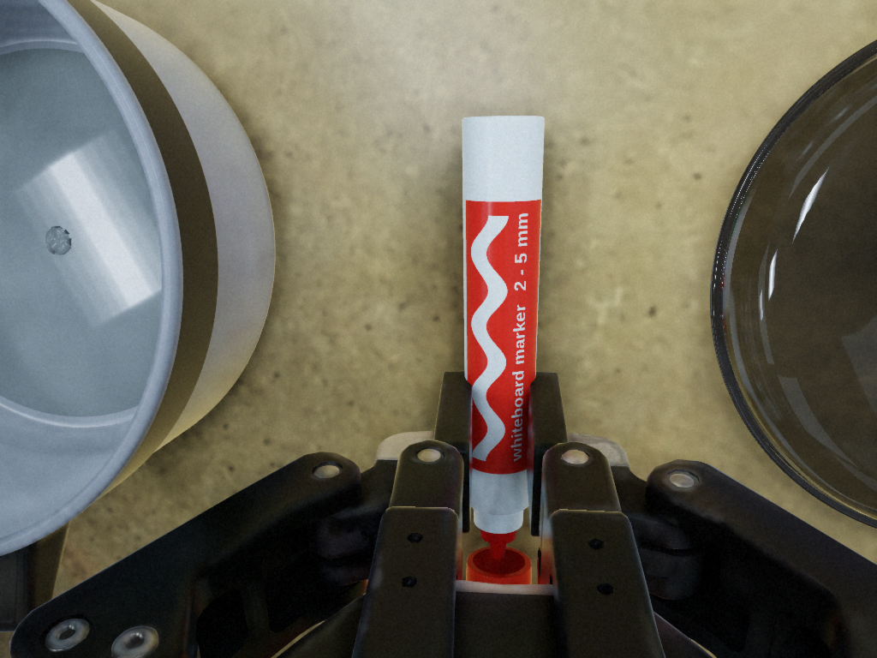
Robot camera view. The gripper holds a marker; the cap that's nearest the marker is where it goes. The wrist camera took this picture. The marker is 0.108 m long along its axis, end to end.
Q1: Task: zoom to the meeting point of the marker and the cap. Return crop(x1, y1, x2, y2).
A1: crop(400, 400, 600, 600)
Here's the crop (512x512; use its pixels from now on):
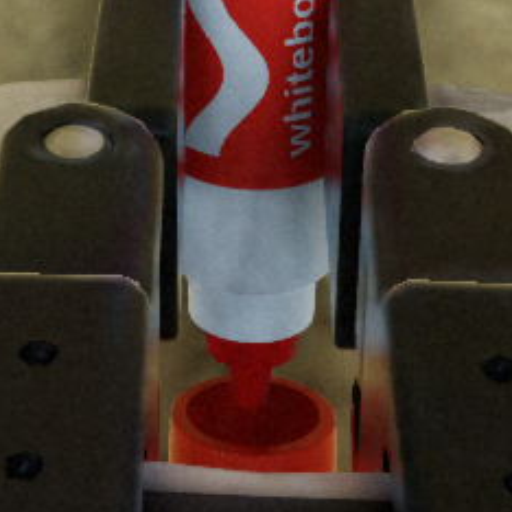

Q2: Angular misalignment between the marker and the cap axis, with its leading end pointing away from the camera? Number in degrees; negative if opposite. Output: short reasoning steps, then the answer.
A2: If it were straight, the marker would be seen about 62° from end-on
It's seen about 58° from end-on
Its tail end leans 62 - 58 = 4° towards the camera, so its leading end points away from the camera
Answer: 4
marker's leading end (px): (250, 399)
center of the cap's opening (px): (252, 412)
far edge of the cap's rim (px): (253, 380)
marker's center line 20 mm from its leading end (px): (252, 217)
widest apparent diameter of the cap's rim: 135 px
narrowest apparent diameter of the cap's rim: 67 px
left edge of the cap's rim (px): (185, 409)
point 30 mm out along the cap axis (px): (257, 123)
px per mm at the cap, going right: 10.1
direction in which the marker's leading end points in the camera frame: [0.01, 0.97, 0.25]

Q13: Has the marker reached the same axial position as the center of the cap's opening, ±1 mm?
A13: yes
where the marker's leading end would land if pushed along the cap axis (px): (250, 404)
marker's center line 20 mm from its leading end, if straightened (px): (252, 210)
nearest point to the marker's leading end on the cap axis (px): (252, 407)
